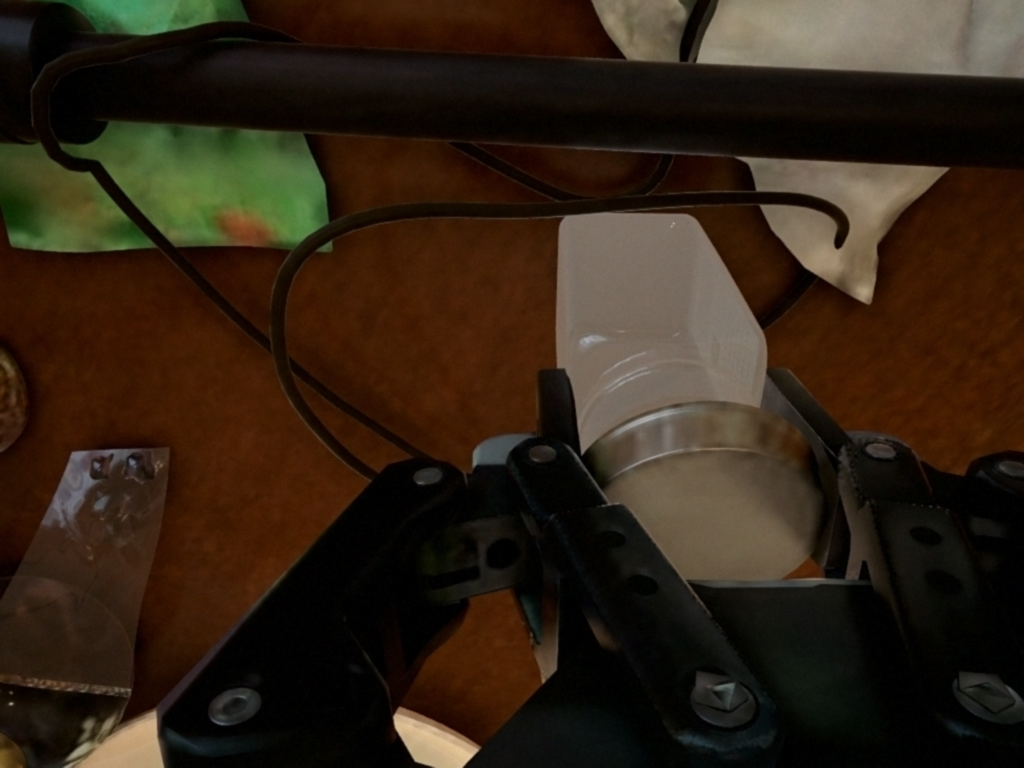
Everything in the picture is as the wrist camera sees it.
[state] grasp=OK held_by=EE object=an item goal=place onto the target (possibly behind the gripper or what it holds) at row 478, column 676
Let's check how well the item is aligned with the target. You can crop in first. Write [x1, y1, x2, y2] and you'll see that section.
[420, 280, 830, 690]
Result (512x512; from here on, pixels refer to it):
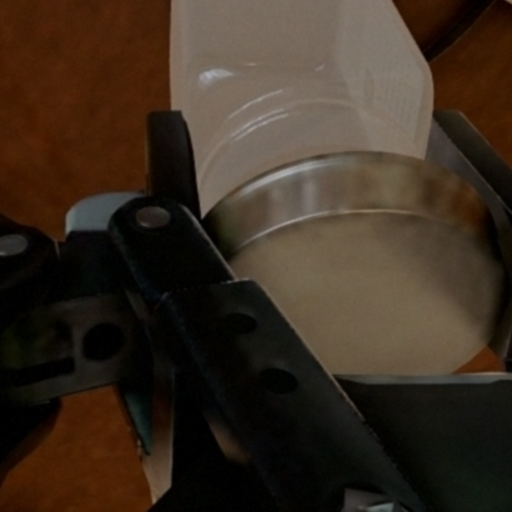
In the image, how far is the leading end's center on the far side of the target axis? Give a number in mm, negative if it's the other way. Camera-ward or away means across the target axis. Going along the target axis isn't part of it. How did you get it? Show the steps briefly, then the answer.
Leading end at (336, 260), target at (320, 247)
Gap along the axis ≈ 6.2 mm
Pushed straight on, it lands at (328, 236)
Its miss has a component of 8.9 px to the near side
Scale that way ≈ 5.24 px/mm
Offset = 8.9 / 5.24 = 1.7 mm
So: -1.7
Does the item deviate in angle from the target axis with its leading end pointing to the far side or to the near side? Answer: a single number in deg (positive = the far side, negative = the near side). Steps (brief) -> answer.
Leading end at (336, 260)
10 mm back along its center line: (347, 315)
If it were straight, that would be at (350, 305)
The difference has a component of 10.7 px to the far side
At about 5.54 px/mm, that's 10.7 / 5.54 = 1.9 mm
Its rear end leans asin(1.9 / 10) = 11° that way, so its leading end points to the near side
So: -11
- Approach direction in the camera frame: [0.01, -0.49, 0.87]
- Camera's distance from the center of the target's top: 15.1 cm
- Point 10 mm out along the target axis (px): (332, 289)
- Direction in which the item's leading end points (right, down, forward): [0.01, -0.66, 0.75]
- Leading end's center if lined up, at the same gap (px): (327, 272)
